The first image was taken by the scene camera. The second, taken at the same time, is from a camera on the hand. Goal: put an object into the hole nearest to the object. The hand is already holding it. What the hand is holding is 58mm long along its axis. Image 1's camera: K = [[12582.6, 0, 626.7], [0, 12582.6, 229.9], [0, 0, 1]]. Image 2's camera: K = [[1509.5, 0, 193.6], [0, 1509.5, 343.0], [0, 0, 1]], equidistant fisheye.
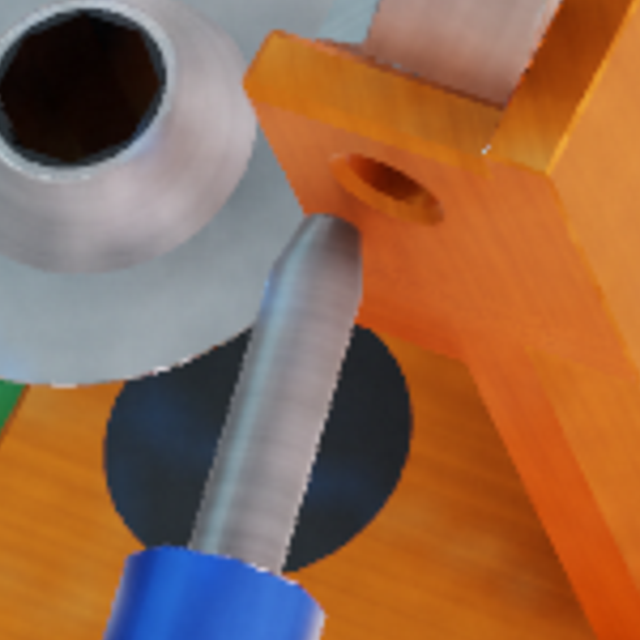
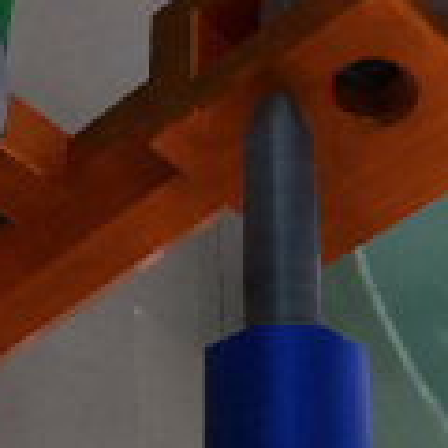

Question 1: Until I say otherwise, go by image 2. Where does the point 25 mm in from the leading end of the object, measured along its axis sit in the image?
(283, 369)
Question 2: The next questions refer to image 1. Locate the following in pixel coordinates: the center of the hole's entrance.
(386, 187)
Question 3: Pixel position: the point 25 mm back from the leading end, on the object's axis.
(225, 590)
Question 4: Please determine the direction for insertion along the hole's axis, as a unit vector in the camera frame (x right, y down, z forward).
[0.42, -0.84, 0.34]
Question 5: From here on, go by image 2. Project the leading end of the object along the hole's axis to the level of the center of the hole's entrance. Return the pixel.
(276, 98)
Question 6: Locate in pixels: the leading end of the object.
(276, 105)
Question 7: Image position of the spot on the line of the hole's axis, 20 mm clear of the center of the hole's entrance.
(388, 269)
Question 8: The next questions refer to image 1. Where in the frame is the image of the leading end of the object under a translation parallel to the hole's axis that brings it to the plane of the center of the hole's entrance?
(340, 209)
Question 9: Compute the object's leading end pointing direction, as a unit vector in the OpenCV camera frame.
[0.27, -0.92, 0.27]
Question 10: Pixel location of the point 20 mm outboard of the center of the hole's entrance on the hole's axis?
(250, 459)
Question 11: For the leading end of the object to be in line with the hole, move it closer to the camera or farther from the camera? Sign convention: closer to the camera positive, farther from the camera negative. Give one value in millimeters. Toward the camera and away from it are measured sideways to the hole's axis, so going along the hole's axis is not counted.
+8
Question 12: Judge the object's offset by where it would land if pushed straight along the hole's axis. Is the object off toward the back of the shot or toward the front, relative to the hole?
Toward the back
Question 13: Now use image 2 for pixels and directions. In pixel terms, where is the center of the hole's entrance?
(370, 93)
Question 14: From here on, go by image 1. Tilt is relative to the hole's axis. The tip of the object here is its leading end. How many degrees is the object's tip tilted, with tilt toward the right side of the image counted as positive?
-10°
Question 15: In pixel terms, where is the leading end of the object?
(334, 221)
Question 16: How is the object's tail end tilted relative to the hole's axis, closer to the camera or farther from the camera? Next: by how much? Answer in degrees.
Farther, 3°
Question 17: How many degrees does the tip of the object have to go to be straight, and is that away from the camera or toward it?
3°, away from the camera
